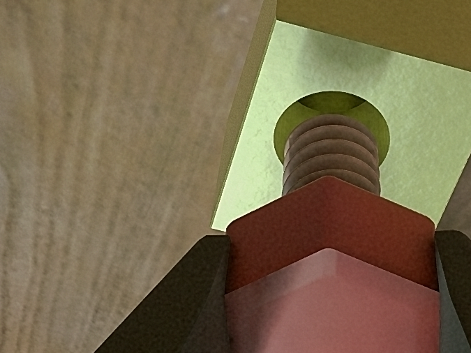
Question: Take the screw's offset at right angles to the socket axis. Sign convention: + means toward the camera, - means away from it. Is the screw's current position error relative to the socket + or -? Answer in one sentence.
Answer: The error is +.
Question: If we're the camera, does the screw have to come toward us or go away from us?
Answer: away from us
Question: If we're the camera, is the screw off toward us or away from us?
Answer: toward us
